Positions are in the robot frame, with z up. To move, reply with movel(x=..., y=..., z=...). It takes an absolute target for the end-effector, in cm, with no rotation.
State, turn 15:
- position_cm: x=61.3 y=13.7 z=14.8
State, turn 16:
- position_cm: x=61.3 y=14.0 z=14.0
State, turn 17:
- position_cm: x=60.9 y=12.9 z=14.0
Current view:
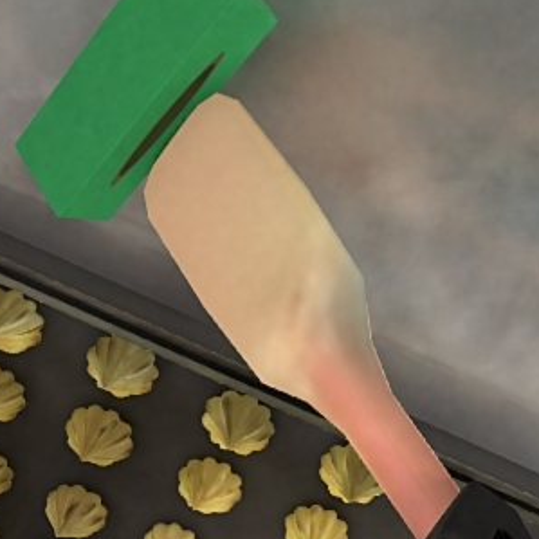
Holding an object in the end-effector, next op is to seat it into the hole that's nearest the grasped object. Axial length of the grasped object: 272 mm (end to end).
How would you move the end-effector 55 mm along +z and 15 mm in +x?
movel(x=62.4, y=12.9, z=19.5)
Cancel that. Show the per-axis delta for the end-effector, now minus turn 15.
x=-0.4 y=-0.8 z=-0.8
